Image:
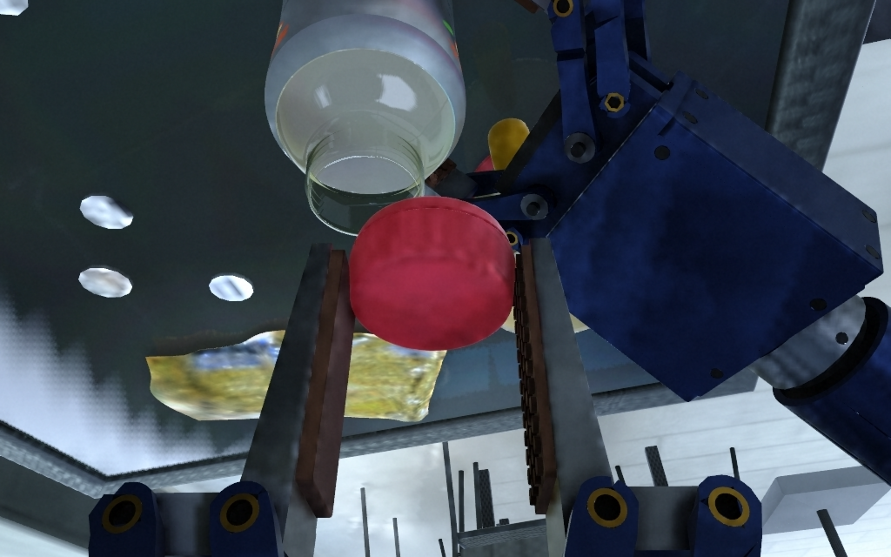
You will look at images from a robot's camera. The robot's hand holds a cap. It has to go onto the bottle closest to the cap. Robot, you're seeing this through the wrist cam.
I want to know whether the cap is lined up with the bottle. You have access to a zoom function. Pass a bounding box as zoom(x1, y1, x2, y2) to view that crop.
zoom(220, 0, 640, 420)
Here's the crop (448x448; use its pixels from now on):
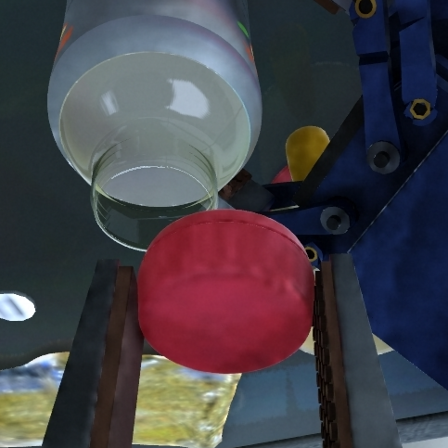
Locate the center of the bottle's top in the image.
(154, 211)
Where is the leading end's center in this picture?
(226, 266)
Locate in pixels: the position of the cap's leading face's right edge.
(307, 269)
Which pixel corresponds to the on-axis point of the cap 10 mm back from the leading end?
(226, 299)
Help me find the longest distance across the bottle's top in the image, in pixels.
123
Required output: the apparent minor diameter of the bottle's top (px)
87
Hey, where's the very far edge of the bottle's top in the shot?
(157, 252)
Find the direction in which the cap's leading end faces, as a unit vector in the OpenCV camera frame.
[0.00, -0.76, 0.65]
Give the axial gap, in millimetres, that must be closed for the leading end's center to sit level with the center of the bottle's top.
18.5 mm
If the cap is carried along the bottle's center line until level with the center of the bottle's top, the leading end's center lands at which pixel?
(222, 210)
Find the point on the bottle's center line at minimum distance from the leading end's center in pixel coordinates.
(153, 268)
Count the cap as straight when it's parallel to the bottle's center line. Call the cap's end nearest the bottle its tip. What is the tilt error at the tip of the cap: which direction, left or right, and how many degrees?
Right, 4°
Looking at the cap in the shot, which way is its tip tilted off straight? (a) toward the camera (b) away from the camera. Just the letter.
b
